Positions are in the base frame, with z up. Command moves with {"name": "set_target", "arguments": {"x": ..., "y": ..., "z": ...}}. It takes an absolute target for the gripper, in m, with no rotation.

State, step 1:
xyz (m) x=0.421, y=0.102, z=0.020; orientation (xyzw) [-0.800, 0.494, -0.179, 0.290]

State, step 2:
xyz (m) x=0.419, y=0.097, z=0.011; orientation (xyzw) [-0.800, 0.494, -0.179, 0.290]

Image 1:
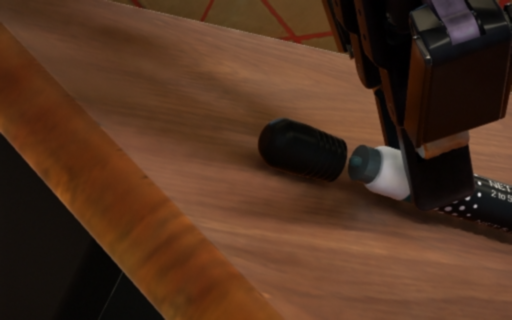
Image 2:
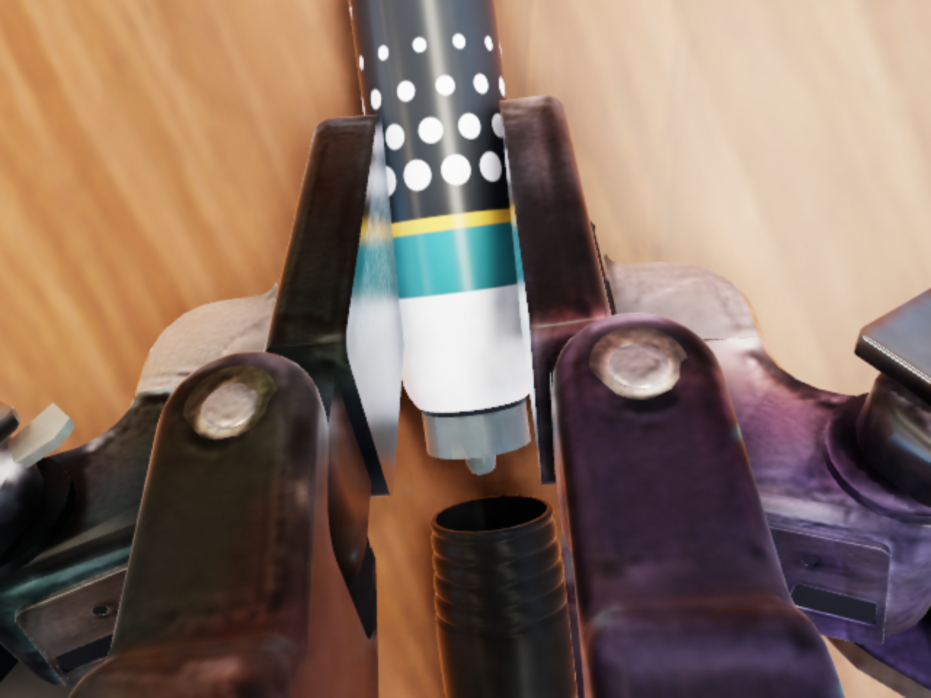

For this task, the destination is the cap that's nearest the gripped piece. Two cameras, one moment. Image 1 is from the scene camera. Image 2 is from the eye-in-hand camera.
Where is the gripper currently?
x=0.419, y=0.097, z=0.011
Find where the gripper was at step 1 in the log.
x=0.421, y=0.102, z=0.020
